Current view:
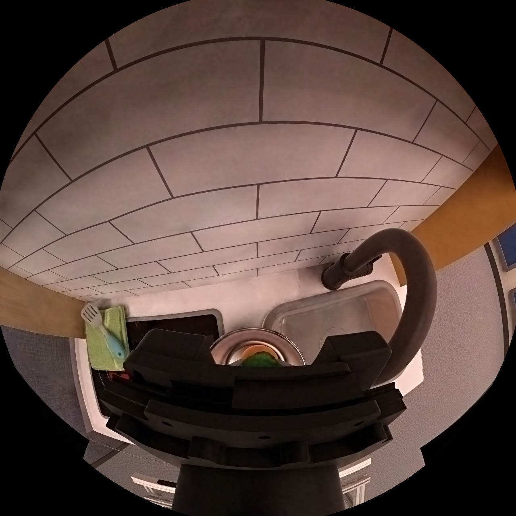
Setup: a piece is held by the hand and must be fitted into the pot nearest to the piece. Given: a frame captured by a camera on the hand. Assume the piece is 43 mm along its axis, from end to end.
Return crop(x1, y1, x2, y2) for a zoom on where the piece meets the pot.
crop(150, 290, 360, 500)
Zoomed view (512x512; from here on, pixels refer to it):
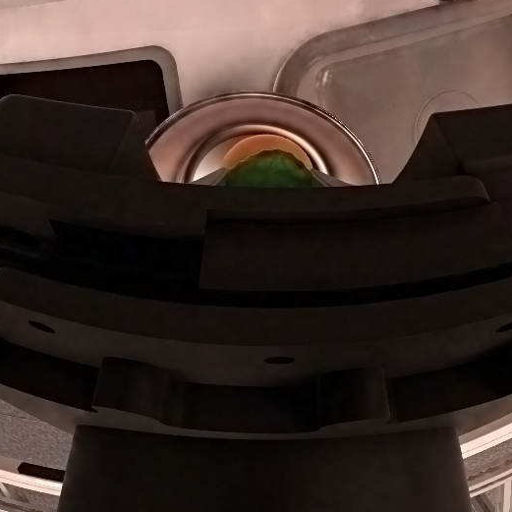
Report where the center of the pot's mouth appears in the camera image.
(253, 215)
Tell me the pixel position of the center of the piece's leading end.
(266, 176)
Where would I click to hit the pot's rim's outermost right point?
(378, 208)
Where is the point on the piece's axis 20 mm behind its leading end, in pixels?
(266, 184)
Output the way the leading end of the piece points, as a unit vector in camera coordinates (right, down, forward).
[0.01, 0.39, 0.92]
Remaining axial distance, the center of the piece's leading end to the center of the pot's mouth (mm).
19 mm
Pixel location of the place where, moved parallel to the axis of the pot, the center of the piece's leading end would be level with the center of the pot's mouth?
(265, 169)
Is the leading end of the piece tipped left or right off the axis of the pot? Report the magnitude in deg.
Right, 1°
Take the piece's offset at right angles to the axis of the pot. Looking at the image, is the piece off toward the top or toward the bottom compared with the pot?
It's off toward the top of the image.
